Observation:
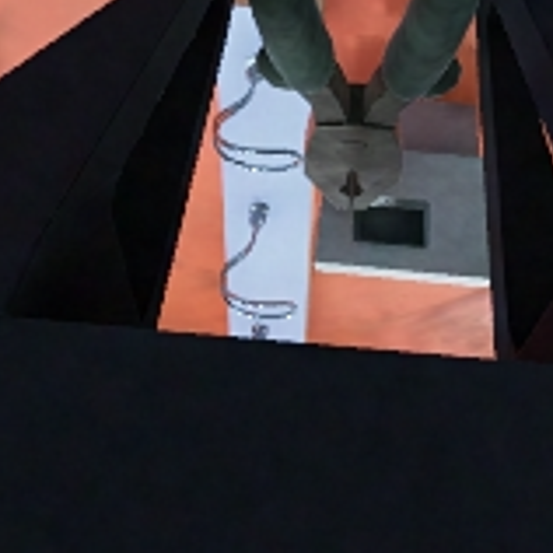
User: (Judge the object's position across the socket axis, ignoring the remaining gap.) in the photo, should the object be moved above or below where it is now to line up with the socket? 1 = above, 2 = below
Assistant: 2

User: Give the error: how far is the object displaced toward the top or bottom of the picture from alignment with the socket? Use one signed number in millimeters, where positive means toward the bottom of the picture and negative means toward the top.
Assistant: -2.9 mm

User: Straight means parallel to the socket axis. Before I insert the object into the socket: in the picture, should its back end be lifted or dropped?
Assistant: Dropped

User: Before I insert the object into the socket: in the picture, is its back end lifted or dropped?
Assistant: Lifted

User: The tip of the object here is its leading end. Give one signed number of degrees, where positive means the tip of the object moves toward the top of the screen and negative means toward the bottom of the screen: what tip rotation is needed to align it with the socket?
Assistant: 11

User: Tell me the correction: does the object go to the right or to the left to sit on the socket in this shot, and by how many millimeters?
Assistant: To the right, 12.3 millimeters

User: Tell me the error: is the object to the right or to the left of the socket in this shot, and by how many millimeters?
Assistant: To the left, 12.3 millimeters

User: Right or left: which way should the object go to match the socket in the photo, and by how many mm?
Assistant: Right, 12.3 mm
